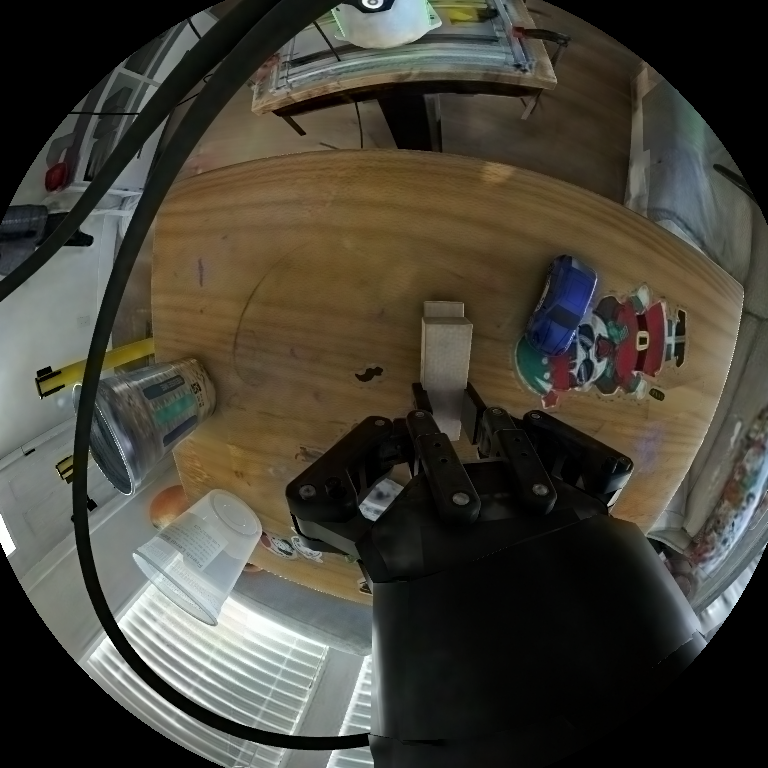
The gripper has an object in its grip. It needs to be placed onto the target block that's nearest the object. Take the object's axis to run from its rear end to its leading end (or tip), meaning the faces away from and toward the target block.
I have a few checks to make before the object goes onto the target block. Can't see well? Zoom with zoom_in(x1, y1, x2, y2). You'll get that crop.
zoom_in(320, 230, 560, 470)
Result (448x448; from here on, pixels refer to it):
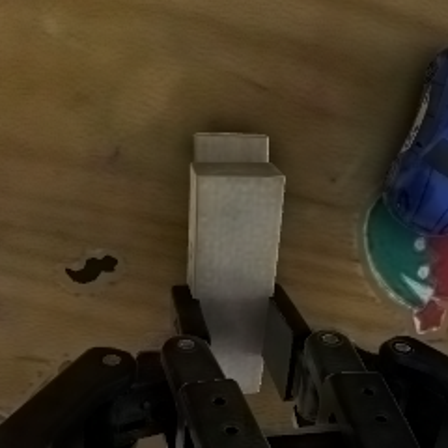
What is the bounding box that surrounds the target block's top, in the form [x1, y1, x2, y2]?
[188, 133, 269, 350]
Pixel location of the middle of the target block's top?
(228, 246)
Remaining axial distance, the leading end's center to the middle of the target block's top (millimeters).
Hard to tell from nearly end-on: roughly 9 to 28 mm. A look from the side would help.
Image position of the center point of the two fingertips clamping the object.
(224, 311)
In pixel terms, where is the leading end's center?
(225, 275)
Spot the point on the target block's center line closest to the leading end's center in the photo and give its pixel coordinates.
(228, 256)
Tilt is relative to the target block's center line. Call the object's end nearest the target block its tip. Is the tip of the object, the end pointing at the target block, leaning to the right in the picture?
No
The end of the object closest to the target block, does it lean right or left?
It leans left.
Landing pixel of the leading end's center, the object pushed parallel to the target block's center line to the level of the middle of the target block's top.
(225, 264)
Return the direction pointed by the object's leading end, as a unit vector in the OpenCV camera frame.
[-0.01, -0.48, 0.88]
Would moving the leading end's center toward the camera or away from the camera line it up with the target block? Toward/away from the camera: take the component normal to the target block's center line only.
toward
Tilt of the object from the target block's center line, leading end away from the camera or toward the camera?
toward
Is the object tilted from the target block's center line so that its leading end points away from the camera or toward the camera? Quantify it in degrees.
toward, 10 deg
